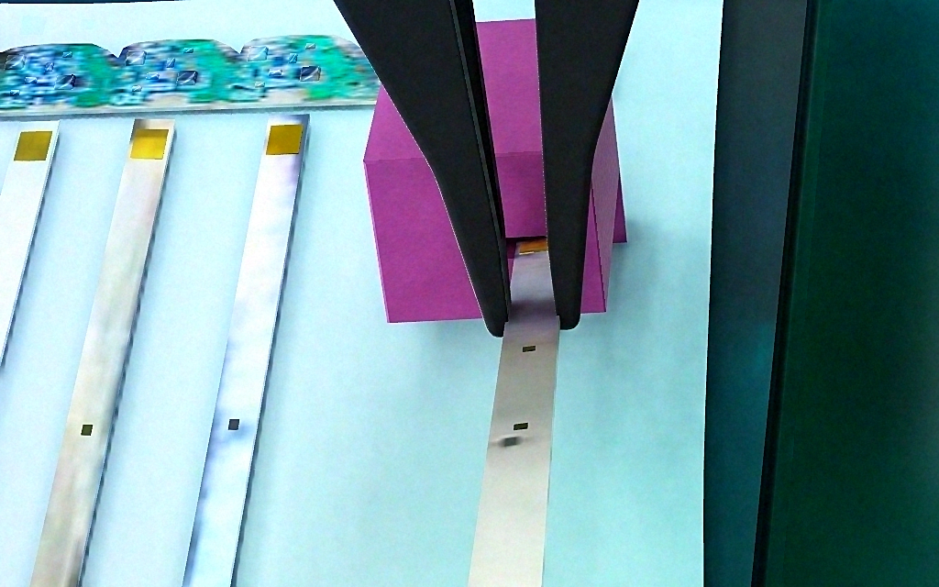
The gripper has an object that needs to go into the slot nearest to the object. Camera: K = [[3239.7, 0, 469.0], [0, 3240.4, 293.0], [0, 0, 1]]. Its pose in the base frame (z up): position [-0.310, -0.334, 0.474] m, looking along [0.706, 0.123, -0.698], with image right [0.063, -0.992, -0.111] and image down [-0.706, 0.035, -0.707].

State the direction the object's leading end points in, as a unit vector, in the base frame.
[0.84, 0.07, -0.54]
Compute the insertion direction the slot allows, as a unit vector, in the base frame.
[0.97, 0.00, -0.22]
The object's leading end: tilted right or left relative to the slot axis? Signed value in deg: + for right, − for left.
0
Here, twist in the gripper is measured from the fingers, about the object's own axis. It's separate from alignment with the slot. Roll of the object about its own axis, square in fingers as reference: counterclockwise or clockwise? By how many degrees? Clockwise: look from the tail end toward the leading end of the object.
counterclockwise, 2°
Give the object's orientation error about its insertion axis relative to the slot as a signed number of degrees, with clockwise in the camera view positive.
-3°
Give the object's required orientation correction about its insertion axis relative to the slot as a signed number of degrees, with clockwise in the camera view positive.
3°
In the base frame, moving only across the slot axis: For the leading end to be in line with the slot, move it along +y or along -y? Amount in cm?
+y, 0.45 cm
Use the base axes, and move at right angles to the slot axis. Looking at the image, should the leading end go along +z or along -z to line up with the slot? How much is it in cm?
-z, 0.28 cm
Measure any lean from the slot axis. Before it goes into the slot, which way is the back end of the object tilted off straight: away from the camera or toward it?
The back end is tilted 20° toward the camera.
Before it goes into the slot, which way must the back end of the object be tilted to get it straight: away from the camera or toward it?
The back end must be tilted 20° away from the camera.
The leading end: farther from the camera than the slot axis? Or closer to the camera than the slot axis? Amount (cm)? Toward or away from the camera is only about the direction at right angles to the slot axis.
closer, 0.37 cm
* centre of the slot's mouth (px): [519, 247]
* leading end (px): [541, 241]
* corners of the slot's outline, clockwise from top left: [486, 238], [550, 235], [552, 256], [488, 259]
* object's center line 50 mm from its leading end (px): [535, 297]
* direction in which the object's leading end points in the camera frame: [0.04, -0.20, 0.98]
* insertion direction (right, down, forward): [0.09, -0.53, 0.84]
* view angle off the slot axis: 32°
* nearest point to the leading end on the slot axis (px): [518, 256]
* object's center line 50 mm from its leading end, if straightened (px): [521, 391]
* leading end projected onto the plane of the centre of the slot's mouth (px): [542, 233]
